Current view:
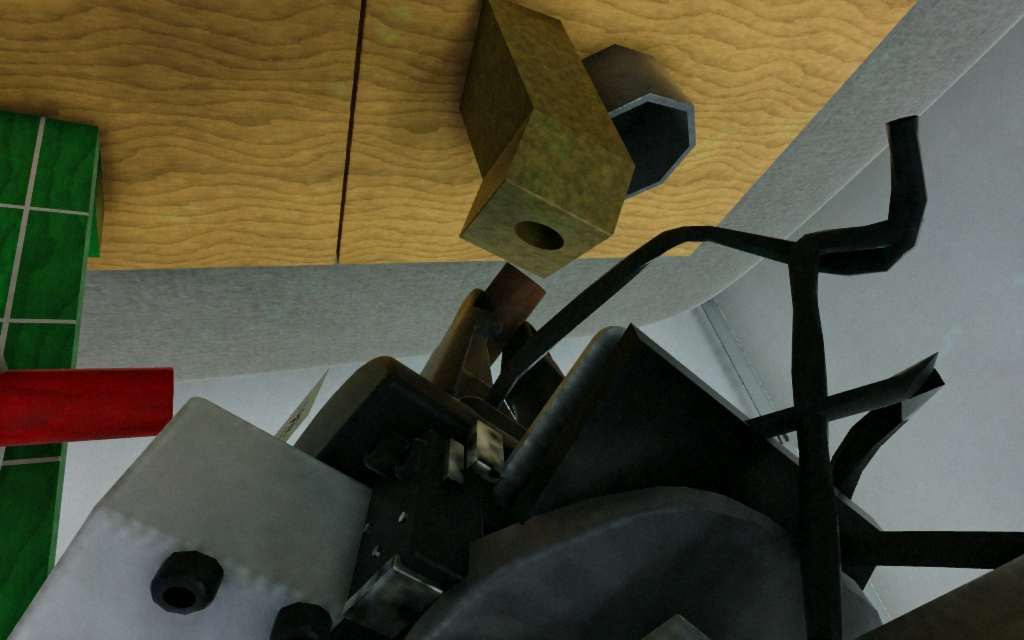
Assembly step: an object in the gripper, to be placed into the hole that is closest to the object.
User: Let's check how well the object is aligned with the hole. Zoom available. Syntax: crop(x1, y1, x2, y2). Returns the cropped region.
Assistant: crop(450, 190, 630, 370)
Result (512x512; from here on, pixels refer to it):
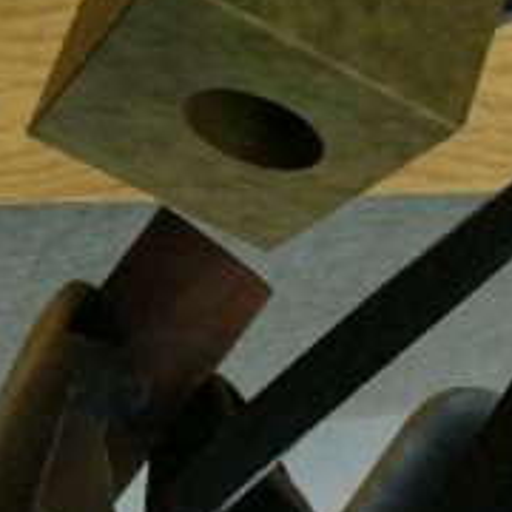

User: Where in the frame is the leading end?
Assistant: (219, 248)

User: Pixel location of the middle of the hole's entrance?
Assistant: (253, 131)

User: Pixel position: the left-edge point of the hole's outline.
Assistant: (183, 105)

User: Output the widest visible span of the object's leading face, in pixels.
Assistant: 144

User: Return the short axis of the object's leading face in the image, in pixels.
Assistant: 6

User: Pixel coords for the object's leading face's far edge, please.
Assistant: (223, 255)

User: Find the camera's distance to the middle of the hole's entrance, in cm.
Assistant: 17.9 cm

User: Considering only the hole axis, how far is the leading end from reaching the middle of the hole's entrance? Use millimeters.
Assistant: 16.6 mm

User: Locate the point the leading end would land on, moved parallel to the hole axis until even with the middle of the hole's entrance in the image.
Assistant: (269, 113)

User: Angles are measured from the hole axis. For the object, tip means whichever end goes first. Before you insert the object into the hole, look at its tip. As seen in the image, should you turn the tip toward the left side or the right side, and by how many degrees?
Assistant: The left side, 17 degrees

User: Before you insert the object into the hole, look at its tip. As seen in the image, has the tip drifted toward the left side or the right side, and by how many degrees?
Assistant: The right side, 17 degrees

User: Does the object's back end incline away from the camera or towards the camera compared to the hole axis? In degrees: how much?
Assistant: 20° away

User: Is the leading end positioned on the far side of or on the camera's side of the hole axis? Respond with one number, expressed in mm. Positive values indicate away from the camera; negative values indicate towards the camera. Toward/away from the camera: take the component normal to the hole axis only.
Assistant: -5.3

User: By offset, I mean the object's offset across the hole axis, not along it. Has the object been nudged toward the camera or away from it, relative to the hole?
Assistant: Toward it
